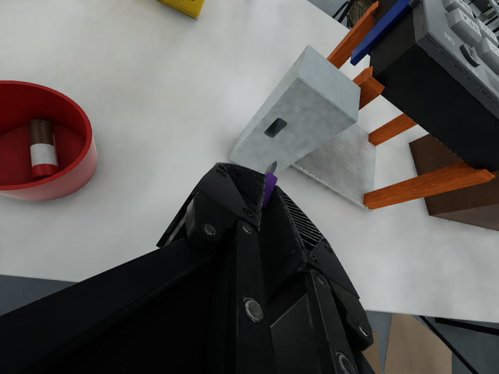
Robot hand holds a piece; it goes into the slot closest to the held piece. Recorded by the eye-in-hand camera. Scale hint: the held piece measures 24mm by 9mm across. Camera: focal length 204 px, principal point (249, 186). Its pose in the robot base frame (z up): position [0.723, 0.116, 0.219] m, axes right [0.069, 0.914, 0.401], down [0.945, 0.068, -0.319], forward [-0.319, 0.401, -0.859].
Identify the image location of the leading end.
(273, 162)
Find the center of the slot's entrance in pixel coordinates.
(275, 128)
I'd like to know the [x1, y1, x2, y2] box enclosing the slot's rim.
[263, 116, 288, 138]
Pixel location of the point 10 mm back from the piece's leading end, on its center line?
(269, 172)
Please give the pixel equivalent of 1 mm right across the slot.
1.2
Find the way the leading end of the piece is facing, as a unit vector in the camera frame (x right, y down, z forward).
[0.39, -0.77, 0.50]
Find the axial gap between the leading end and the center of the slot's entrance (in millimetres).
32.8
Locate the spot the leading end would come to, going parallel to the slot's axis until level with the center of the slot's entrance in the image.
(283, 133)
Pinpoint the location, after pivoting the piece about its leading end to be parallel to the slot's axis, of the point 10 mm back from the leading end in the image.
(270, 173)
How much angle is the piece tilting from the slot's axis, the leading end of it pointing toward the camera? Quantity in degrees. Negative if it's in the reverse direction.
-4
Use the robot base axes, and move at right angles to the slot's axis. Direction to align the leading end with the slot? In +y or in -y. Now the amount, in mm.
7.6 mm -y
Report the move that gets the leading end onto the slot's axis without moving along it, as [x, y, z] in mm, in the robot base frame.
[-3.3, -7.6, -0.3]
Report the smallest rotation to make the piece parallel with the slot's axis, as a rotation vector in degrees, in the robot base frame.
[1, 1, 7]
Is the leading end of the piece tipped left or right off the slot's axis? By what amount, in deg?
6° right
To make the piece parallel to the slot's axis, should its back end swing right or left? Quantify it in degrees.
6° right
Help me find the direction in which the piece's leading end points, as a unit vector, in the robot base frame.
[-0.86, 0.51, -0.03]
